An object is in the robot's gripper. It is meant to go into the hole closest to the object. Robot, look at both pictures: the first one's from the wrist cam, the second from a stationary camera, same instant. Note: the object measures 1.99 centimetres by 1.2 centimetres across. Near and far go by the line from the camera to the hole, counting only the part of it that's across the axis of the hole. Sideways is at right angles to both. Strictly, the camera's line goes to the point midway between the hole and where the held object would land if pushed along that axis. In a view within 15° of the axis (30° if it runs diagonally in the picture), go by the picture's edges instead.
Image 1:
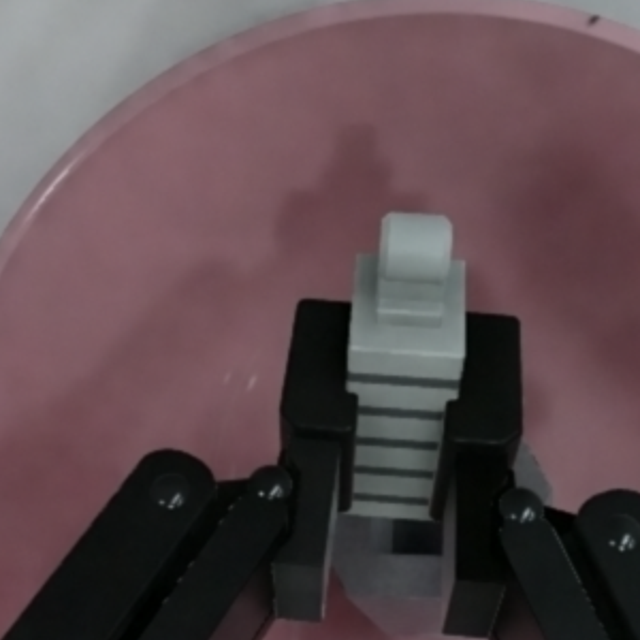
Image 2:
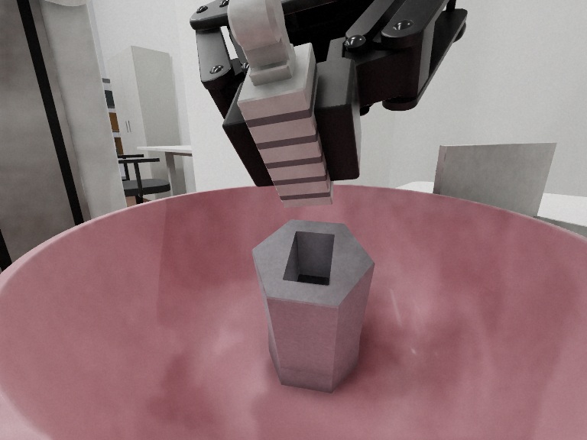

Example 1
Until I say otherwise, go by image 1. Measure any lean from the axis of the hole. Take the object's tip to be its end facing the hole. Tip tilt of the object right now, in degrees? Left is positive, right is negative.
+17°

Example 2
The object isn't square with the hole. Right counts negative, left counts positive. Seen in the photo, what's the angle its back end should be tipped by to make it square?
17°

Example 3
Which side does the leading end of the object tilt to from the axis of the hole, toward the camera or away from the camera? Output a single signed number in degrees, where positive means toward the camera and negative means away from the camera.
14

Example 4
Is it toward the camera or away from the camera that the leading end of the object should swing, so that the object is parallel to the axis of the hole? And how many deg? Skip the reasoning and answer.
14° away

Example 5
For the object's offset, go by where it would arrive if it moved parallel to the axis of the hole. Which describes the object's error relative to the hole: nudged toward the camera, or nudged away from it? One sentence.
It's nudged toward the camera.

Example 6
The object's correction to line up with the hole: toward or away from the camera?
Away

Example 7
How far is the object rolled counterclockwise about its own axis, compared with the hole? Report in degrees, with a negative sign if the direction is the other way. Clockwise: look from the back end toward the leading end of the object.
1

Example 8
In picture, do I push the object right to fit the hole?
Yes

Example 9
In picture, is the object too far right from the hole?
No

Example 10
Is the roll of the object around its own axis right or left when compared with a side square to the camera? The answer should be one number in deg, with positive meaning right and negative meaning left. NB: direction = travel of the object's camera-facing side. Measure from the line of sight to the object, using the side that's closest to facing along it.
3
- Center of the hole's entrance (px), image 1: (418, 483)
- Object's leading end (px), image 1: (392, 451)
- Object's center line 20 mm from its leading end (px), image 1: (403, 349)
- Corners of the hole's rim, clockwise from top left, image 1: (377, 414), (466, 416), (460, 556), (369, 553)
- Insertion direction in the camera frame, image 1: [0.18, 0.31, 0.93]
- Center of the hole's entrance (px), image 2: (310, 255)
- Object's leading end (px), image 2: (311, 174)
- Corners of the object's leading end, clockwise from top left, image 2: (293, 149), (335, 144), (332, 205), (284, 208)
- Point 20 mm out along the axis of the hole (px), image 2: (309, 204)
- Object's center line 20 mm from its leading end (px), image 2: (288, 109)
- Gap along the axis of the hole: 28 mm
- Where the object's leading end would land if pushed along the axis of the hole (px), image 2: (312, 249)
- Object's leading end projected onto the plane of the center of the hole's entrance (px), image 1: (416, 501)
